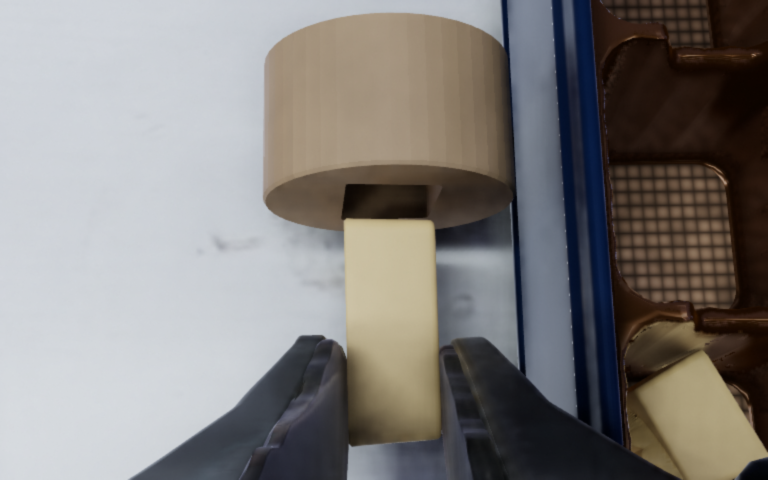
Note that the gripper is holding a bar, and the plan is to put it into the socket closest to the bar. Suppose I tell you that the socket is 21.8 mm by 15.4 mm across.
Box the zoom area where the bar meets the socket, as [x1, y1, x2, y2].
[190, 60, 610, 480]
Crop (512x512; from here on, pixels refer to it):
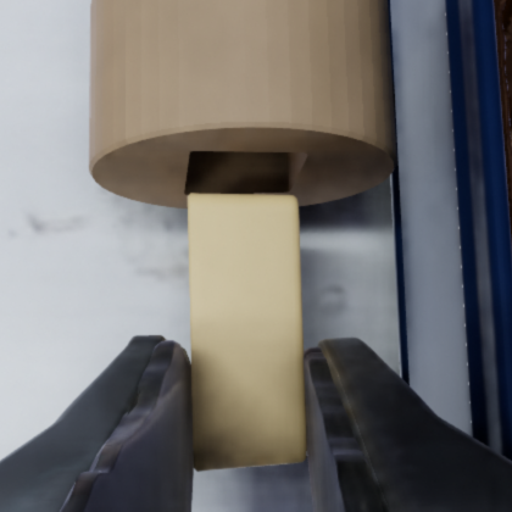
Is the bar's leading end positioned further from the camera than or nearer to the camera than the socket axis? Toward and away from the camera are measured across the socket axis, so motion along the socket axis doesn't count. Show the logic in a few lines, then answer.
Leading end at (242, 199), socket at (242, 174)
Gap along the axis ≈ 3.1 mm
Pushed straight in, it lands at (241, 178)
Its miss has a component of 4.1 px further from the camera
Scale that way ≈ 1.96 px/mm
Offset = 4.1 / 1.96 = 2.1 mm
Answer: Further
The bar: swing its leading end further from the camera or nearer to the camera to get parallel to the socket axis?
Further
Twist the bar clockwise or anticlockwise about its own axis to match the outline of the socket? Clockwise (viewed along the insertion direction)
Clockwise
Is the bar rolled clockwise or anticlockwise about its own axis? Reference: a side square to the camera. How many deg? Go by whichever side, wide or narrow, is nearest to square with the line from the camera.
Clockwise, 1 deg
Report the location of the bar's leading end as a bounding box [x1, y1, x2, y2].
[187, 189, 296, 210]
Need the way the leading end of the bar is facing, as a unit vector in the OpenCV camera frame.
[-0.03, -0.99, 0.11]
